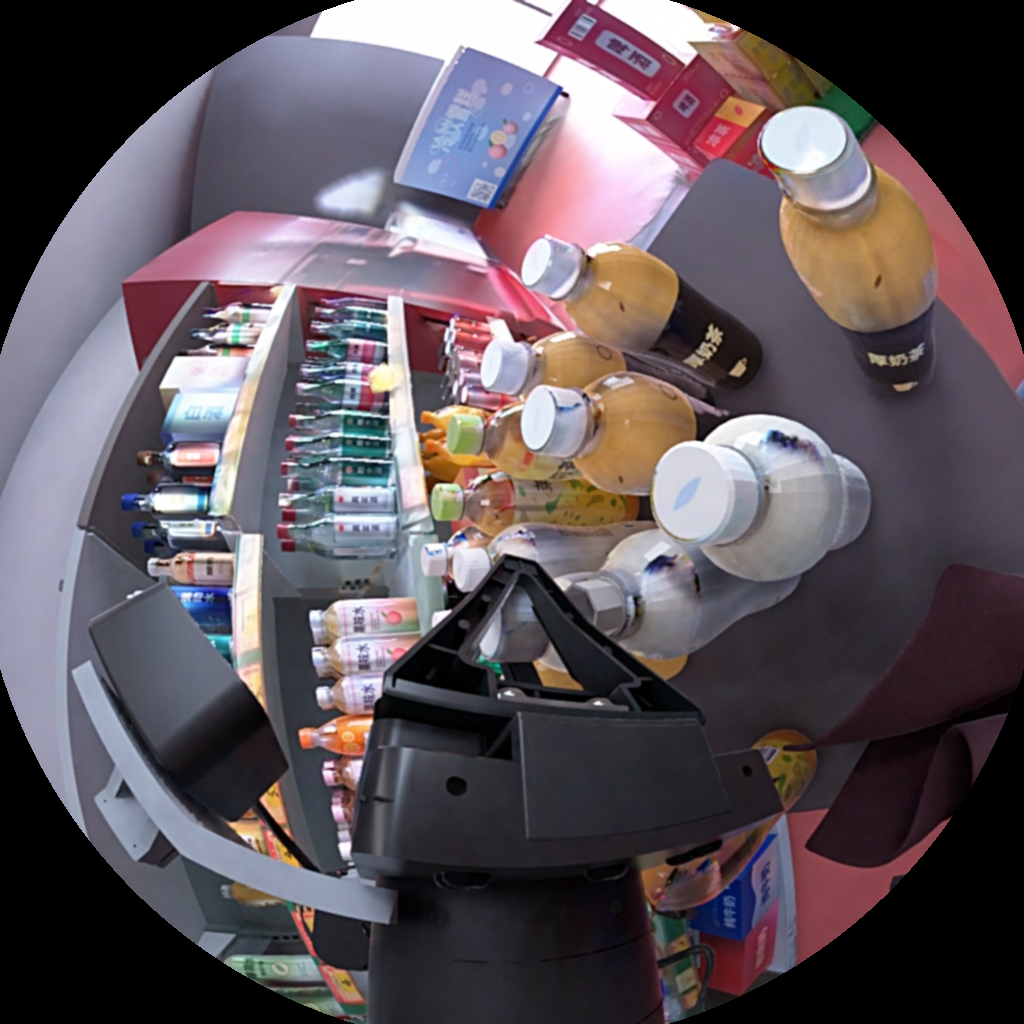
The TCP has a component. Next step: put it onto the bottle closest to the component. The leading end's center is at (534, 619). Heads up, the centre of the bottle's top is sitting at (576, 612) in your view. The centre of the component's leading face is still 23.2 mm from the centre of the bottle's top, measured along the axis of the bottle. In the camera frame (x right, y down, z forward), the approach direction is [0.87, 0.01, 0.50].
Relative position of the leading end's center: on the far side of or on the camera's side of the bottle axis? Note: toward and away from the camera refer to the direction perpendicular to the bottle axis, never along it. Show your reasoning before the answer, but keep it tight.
Leading end at (534, 619), bottle at (576, 612)
Gap along the axis ≈ 23.2 mm
Pushed straight on, it lands at (582, 611)
Its miss has a component of 6.0 px towards the camera
Scale that way ≈ 1.54 px/mm
Offset = 6.0 / 1.54 = 3.9 mm
So: Camera's side
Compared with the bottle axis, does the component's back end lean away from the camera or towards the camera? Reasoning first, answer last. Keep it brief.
Leading end at (534, 619)
10 mm back along its center line: (509, 619)
If it were straight, that would be at (510, 623)
The difference has a component of 1.4 px away from the camera
At about 1.33 px/mm, that's 1.4 / 1.33 = 1.1 mm
Its back end leans asin(1.1 / 10) = 6° that way, so its leading end points towards the camera
So: Away
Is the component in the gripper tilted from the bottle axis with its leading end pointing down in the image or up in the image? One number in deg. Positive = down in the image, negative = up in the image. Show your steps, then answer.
Leading end at (534, 619)
10 mm back along its center line: (509, 619)
If it were straight, that would be at (510, 623)
The difference has a component of 4.1 px up in the image
At about 2.76 px/mm, that's 4.1 / 2.76 = 1.5 mm
Its back end leans asin(1.5 / 10) = 9° that way, so its leading end points down in the image
So: 9
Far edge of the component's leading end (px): (518, 623)
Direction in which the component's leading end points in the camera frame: [0.93, 0.12, 0.36]
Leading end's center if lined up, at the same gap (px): (529, 621)
